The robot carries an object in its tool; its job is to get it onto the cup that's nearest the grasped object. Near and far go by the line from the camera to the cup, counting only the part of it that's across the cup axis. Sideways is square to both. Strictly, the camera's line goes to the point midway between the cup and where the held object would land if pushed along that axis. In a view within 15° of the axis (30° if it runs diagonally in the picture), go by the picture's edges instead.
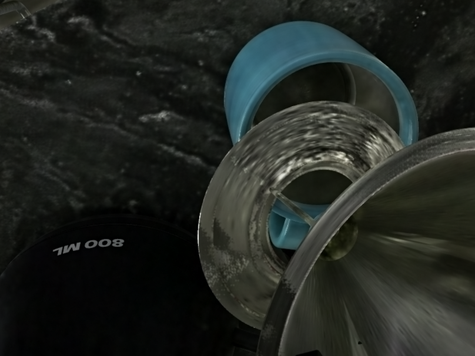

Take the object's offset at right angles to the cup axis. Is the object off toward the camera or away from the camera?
away from the camera

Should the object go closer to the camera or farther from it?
Closer

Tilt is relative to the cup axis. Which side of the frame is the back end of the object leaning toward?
Right

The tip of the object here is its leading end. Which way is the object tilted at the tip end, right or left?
Left

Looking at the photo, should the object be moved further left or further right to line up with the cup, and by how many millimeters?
Further right, 21 mm

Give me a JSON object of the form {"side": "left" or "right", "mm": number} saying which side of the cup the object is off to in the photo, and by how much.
{"side": "left", "mm": 21}

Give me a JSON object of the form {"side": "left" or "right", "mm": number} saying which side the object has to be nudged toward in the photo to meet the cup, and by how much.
{"side": "right", "mm": 21}
